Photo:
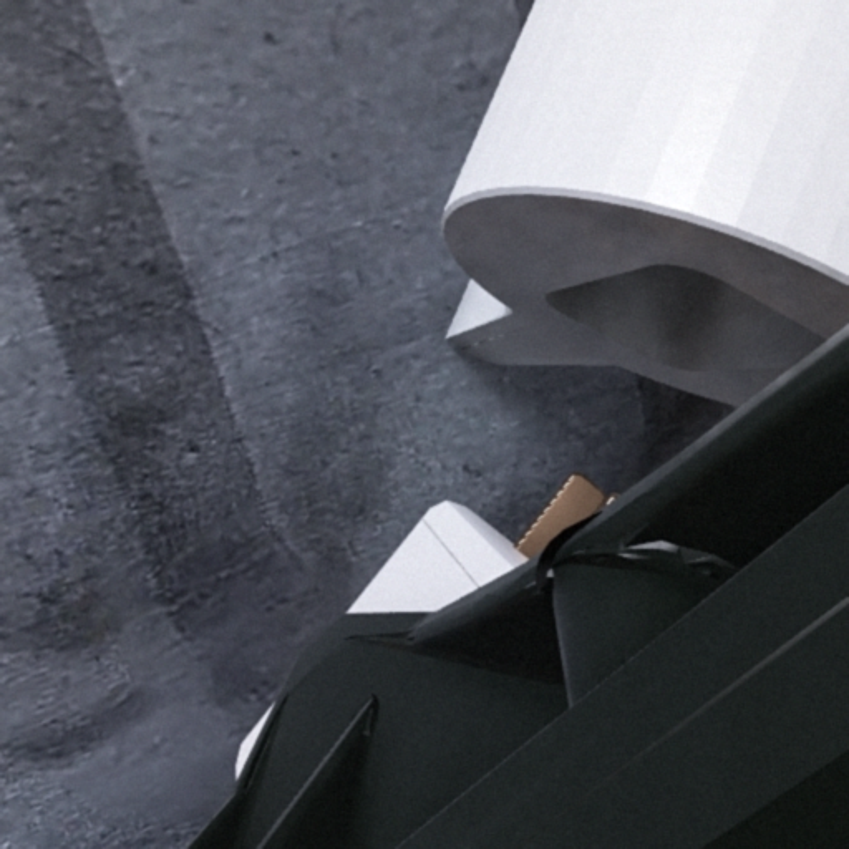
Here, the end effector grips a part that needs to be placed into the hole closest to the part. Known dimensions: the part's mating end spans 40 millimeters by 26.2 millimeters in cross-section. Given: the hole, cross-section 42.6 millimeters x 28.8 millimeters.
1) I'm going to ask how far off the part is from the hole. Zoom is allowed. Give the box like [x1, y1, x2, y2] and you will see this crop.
[379, 240, 849, 710]
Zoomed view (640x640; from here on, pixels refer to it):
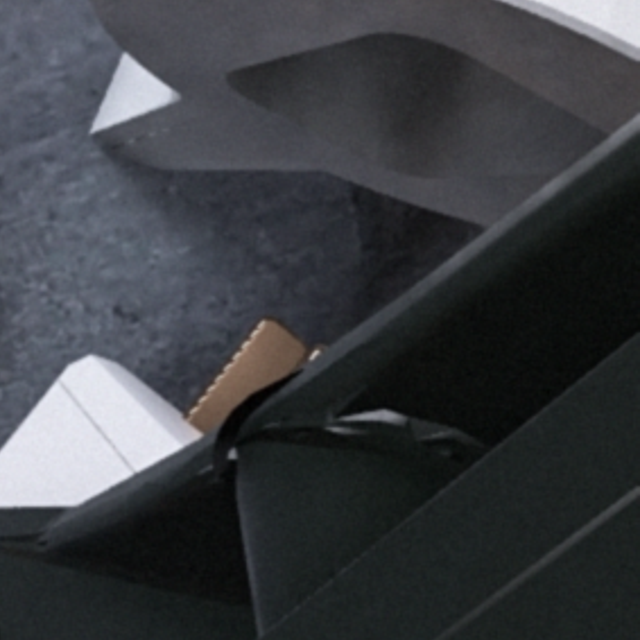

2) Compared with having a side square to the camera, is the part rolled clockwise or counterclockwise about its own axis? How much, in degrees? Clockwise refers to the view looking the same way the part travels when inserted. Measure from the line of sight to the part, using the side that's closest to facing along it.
28° clockwise

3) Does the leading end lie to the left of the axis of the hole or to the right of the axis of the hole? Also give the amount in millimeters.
0.0 mm

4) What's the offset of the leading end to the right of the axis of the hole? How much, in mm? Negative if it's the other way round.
0.0

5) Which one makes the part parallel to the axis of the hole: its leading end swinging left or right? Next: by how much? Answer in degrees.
16° left

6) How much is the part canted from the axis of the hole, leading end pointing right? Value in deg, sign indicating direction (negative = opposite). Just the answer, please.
+16

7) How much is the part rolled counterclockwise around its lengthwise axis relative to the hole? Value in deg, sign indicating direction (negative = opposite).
0

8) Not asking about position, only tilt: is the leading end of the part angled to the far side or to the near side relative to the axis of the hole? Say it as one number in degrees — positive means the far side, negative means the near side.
-1

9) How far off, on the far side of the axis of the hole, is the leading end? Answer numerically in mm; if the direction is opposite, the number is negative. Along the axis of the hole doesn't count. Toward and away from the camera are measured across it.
-5.7

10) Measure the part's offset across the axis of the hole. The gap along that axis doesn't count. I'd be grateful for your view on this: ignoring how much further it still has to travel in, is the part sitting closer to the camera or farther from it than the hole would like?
closer
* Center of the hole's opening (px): (406,116)
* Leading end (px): (315,343)
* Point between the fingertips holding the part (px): (88,579)
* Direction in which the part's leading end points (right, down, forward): [0.63, -0.78, 0.01]
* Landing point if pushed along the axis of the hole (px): (413,100)
